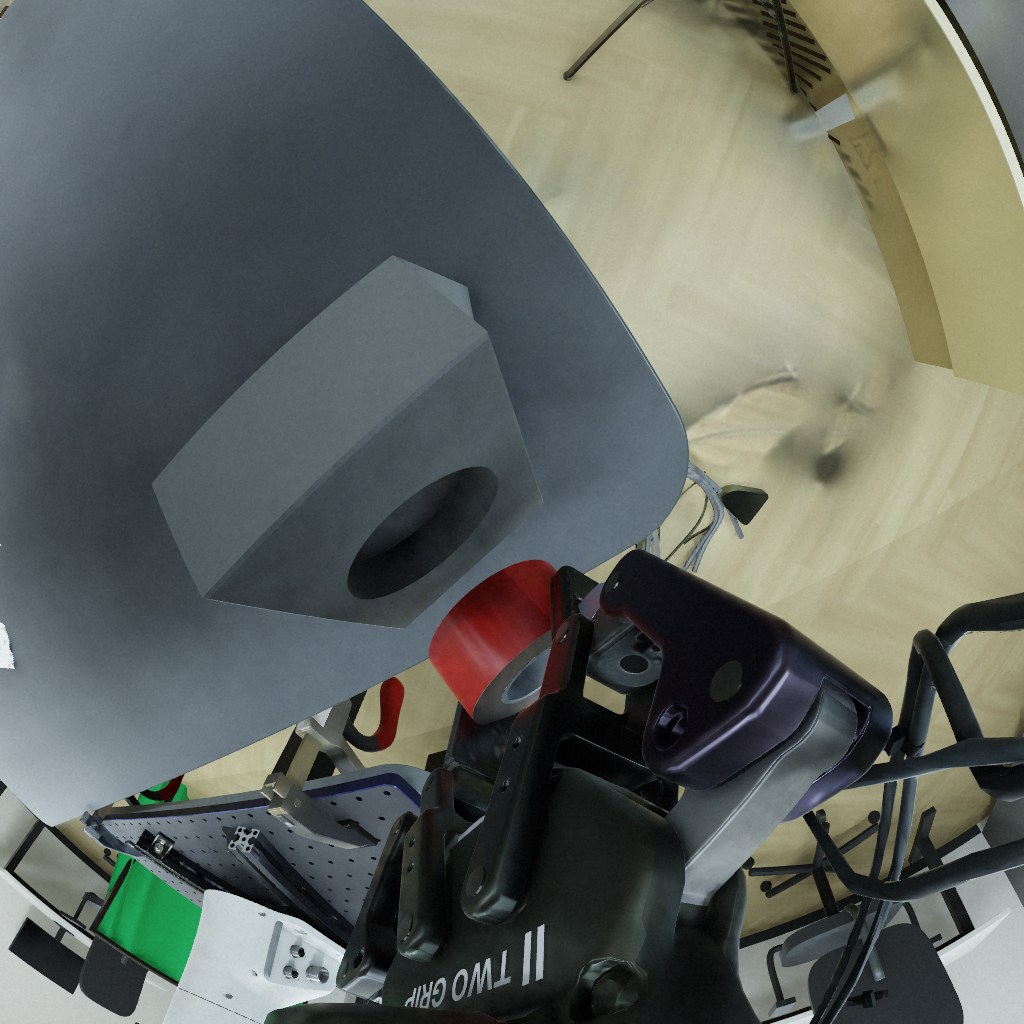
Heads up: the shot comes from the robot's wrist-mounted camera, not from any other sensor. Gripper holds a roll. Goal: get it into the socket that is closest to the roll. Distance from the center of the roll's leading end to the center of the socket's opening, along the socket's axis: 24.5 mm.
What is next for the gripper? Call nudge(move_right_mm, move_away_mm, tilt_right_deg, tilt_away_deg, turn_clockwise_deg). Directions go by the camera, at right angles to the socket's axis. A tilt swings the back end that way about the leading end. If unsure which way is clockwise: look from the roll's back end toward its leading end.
nudge(0.3, -32.7, 1, 15, 0)
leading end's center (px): [494, 618]
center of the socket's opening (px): [426, 537]
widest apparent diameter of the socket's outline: 188 px
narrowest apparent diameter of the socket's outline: 70 px
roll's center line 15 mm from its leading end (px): [522, 650]
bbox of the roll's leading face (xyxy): [428, 558, 554, 670]
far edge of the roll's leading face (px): [512, 639]
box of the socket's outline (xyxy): [347, 466, 498, 599]
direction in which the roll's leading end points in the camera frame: [-0.60, -0.59, 0.53]
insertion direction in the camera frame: [-0.66, -0.70, 0.29]
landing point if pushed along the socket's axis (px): [448, 564]
